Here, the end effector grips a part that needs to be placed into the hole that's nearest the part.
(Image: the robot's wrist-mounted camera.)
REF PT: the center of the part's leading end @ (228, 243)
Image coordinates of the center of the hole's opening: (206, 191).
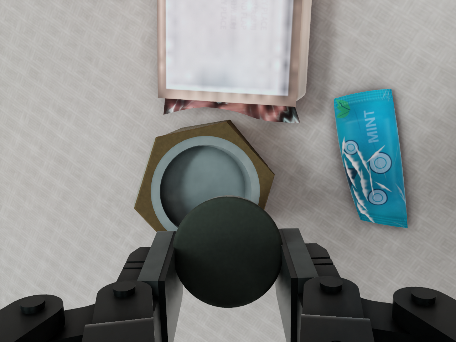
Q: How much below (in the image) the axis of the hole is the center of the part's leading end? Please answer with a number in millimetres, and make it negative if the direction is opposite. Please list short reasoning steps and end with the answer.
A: Leading end at (228, 243), hole at (206, 191)
Gap along the axis ≈ 33.6 mm
Pushed straight in, it lands at (212, 229)
Its miss has a component of 38.9 px down in the image
Scale that way ≈ 2.6 px/mm
Offset = 38.9 / 2.6 = 15.0 mm
Final answer: 15.0

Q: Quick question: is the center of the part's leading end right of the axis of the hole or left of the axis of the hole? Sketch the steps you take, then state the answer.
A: Leading end at (228, 243), hole at (206, 191)
Gap along the axis ≈ 33.6 mm
Pushed straight in, it lands at (212, 229)
Its miss has a component of 5.6 px right
Scale that way ≈ 2.58 px/mm
Offset = 5.6 / 2.58 = 2.2 mm
Final answer: right

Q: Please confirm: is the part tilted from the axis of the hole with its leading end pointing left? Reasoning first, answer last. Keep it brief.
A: Leading end at (228, 243)
20 mm back along its center line: (227, 251)
If it were straight, that would be at (242, 253)
The difference has a component of 13.8 px left
At about 3.5 px/mm, that's 13.8 / 3.5 = 3.9 mm
Its back end leans asin(3.9 / 20) = 11° that way, so its leading end points right
Final answer: no
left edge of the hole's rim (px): (159, 191)
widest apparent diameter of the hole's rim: 93 px
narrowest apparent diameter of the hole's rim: 91 px
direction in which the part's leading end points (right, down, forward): [0.01, 0.03, 1.00]
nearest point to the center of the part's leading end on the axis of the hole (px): (221, 196)
